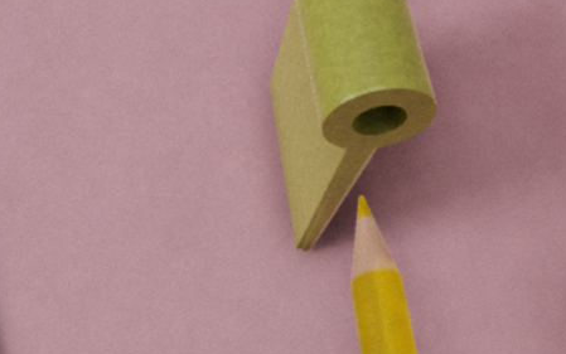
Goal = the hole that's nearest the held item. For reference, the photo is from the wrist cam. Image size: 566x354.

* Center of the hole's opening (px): (379, 120)
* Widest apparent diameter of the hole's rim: 56 px
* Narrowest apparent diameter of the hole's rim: 27 px
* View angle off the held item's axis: 63°
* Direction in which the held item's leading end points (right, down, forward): [-0.18, -0.82, 0.54]
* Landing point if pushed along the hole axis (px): (350, 146)
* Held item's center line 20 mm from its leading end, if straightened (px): (389, 329)

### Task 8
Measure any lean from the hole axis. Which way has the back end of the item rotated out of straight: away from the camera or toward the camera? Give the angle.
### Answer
Toward the camera, 3°

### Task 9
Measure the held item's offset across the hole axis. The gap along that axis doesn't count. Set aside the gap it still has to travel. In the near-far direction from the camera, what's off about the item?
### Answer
It's too far from the camera.

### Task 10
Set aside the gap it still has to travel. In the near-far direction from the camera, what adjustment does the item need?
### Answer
Move it nearer the camera.

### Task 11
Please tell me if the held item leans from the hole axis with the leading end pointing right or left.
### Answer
Right

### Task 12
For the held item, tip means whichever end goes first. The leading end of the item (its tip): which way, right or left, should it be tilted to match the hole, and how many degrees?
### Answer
Left, 2°
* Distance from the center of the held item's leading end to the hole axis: 7.9 mm
